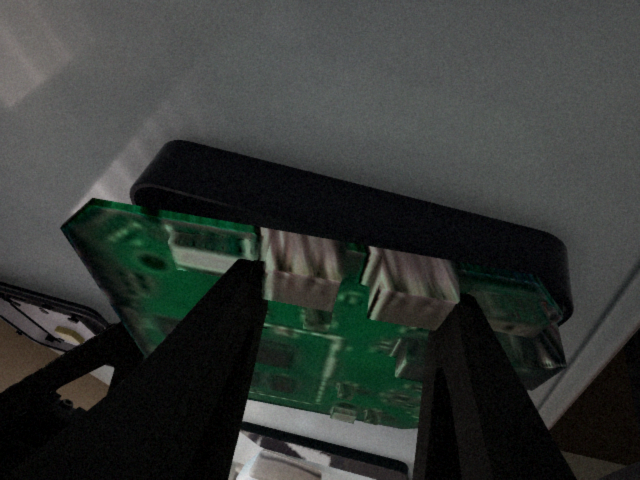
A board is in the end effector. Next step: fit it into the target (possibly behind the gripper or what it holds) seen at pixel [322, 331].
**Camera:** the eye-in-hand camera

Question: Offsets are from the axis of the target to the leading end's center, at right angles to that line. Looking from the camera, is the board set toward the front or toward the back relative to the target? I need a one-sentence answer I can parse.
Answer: It is set toward the front.
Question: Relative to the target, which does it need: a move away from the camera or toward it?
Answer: away
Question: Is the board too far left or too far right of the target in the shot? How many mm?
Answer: Left, 5 mm
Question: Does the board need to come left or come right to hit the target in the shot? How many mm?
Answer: Right, 5 mm
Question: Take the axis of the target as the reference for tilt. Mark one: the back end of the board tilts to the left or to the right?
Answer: right
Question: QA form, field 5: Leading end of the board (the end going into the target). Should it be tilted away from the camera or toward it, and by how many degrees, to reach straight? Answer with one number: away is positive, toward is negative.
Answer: -3°
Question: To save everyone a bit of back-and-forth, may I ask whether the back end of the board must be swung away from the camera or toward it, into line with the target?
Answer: Away
